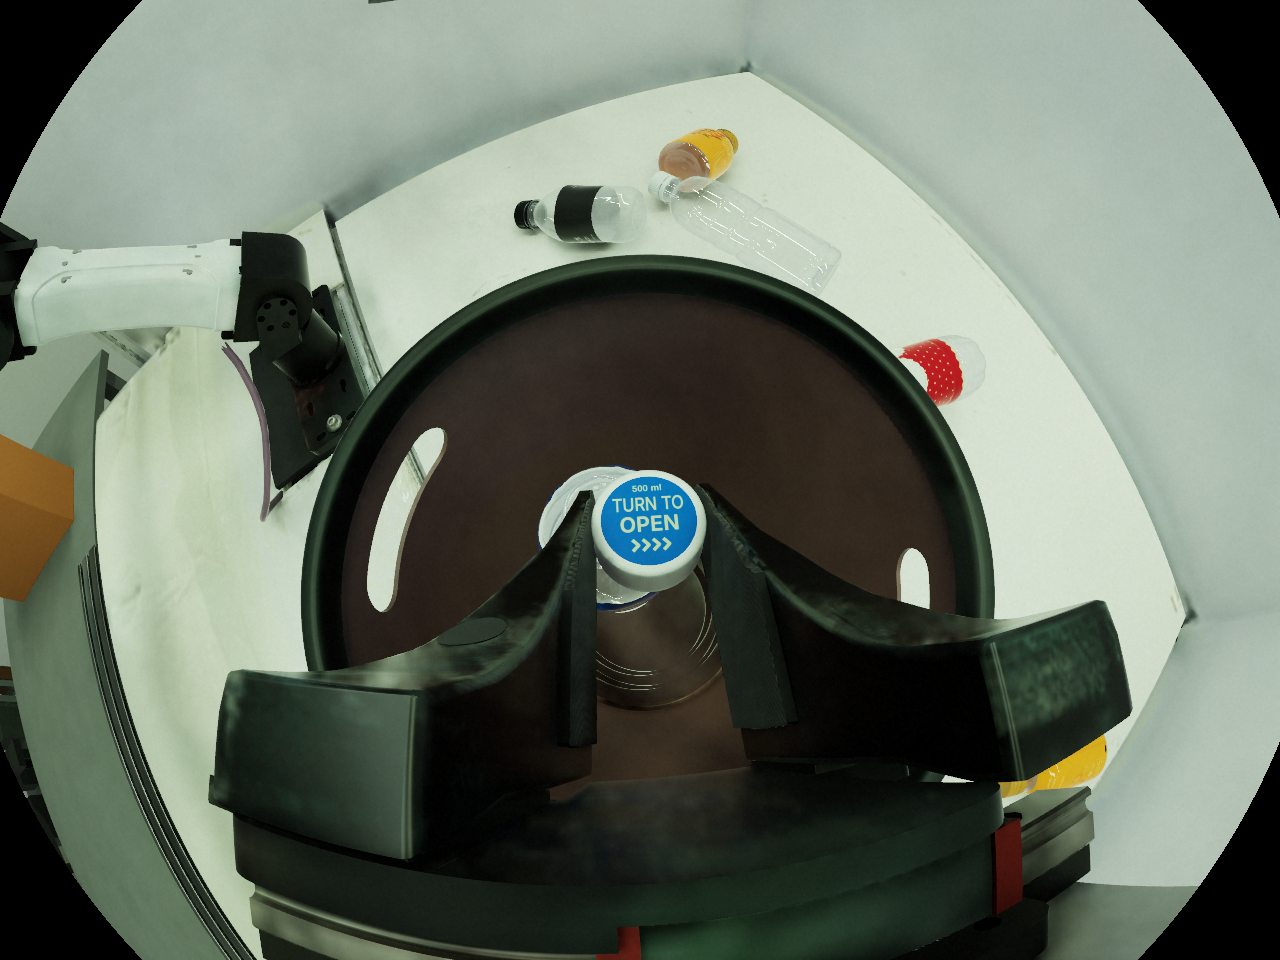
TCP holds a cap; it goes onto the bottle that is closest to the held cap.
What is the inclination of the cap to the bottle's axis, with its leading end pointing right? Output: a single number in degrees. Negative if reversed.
1

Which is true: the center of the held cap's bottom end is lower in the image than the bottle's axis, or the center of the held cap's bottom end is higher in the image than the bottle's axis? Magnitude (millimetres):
Lower, 11.6 mm

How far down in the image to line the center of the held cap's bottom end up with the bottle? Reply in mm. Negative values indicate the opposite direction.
-11.6

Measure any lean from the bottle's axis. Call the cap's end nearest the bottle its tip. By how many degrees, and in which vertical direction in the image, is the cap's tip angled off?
11° down
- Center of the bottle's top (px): (601, 511)
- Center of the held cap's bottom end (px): (648, 539)
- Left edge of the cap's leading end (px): (594, 539)
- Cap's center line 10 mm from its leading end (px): (648, 526)
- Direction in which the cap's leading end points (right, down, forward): [0.01, 0.46, 0.89]
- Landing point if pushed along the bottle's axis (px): (647, 547)
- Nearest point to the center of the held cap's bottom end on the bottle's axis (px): (598, 499)
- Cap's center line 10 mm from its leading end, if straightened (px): (649, 533)
